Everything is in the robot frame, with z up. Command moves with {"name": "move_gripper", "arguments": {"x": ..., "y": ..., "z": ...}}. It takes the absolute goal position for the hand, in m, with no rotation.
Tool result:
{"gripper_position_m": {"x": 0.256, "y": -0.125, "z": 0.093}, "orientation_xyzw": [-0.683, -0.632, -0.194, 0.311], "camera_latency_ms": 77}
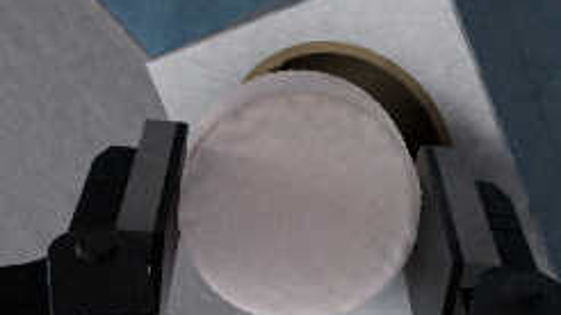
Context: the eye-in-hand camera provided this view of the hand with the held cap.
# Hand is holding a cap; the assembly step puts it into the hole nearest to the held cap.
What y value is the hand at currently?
-0.125
